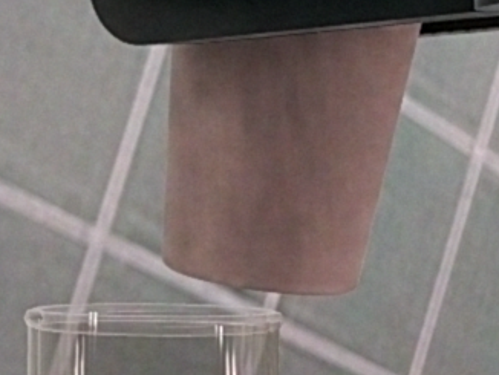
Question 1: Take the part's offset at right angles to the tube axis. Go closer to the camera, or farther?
Closer.
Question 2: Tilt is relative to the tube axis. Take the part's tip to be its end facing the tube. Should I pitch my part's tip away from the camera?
No.
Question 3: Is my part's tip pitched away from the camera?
Yes.
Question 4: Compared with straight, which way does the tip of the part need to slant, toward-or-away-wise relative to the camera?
Toward the camera
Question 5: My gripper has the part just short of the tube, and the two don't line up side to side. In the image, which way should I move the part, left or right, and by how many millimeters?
Left, 8 mm
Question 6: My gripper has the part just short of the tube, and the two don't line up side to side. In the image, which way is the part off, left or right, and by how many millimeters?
Right, 8 mm
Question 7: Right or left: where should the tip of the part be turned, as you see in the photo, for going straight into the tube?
right
